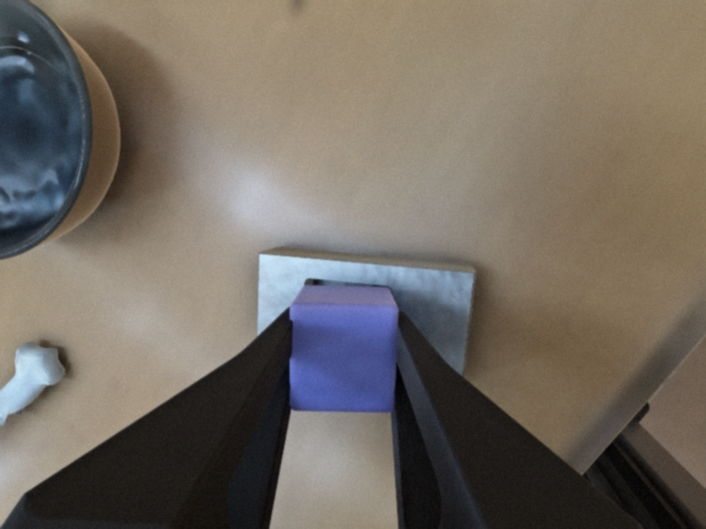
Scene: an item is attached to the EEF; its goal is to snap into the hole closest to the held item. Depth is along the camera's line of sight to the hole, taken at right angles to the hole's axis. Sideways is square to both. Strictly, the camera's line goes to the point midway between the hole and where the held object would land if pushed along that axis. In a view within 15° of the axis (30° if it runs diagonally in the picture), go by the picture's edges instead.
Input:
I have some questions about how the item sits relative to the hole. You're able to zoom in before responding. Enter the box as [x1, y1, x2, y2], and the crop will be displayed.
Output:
[230, 240, 440, 450]
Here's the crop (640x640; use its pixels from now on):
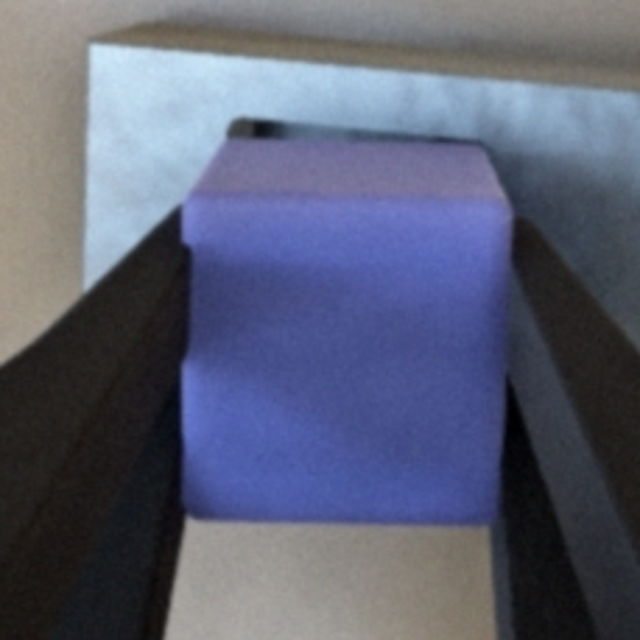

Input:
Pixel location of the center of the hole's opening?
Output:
[350, 268]

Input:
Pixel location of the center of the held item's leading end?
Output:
[349, 275]

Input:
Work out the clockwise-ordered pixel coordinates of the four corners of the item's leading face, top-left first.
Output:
[219, 135], [485, 141], [475, 410], [217, 404]

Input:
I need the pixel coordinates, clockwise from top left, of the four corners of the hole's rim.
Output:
[227, 115], [497, 142], [474, 420], [214, 385]

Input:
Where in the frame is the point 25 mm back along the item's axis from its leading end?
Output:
[344, 362]

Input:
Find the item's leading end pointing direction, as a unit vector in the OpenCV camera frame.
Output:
[0.00, -0.14, 0.99]

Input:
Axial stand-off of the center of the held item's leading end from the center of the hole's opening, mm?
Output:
3.2 mm

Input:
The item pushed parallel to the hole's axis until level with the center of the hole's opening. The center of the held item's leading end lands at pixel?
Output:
[355, 266]

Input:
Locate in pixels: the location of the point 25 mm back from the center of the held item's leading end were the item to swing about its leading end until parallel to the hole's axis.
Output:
[295, 363]

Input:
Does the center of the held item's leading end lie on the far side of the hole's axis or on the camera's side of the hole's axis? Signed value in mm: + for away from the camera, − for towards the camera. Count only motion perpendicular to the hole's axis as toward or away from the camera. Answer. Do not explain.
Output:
-0.5

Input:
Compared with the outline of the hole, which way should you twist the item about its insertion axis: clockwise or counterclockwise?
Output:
Twist it clockwise.

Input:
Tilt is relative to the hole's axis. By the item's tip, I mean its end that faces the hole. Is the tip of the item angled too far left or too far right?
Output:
Too far left

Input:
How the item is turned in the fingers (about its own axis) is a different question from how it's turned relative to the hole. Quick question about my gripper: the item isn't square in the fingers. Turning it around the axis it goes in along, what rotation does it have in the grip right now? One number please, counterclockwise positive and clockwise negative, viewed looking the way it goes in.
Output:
1.9°

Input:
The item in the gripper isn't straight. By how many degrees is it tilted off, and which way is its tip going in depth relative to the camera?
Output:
5.5°, tip away from the camera

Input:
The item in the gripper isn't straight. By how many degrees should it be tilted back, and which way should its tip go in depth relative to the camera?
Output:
5.5°, tip toward the camera

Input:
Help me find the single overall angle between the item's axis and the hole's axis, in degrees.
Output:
9.9°
